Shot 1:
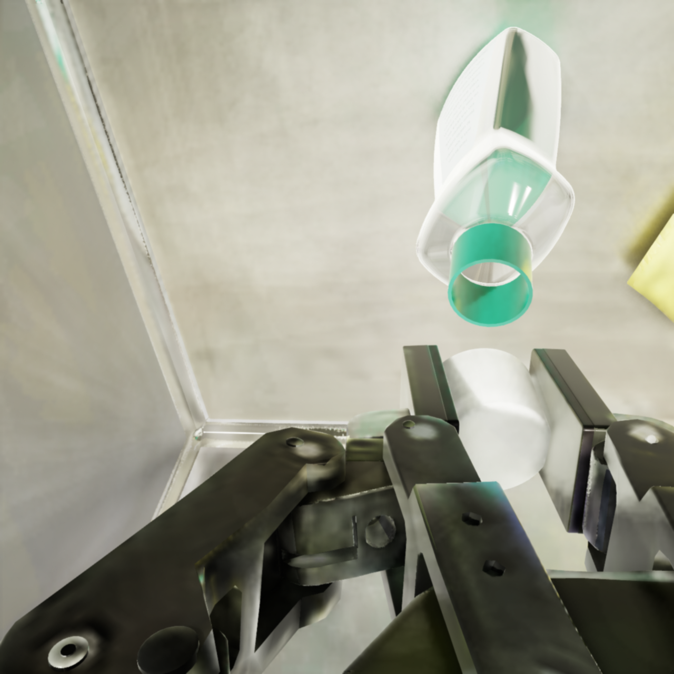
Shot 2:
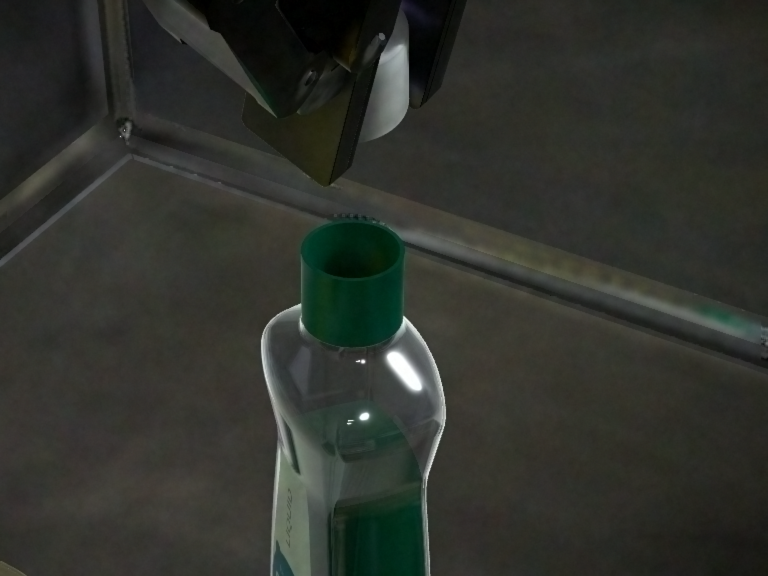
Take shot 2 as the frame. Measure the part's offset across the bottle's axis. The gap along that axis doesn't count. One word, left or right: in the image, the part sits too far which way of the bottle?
left
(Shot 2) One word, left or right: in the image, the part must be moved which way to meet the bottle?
right
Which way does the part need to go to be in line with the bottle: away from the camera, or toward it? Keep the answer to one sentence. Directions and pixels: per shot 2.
It needs to go toward the camera.
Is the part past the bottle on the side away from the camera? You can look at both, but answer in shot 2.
Yes
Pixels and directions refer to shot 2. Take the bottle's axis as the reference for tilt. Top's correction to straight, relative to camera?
12° away from the camera.
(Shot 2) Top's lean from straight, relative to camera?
12° toward the camera.
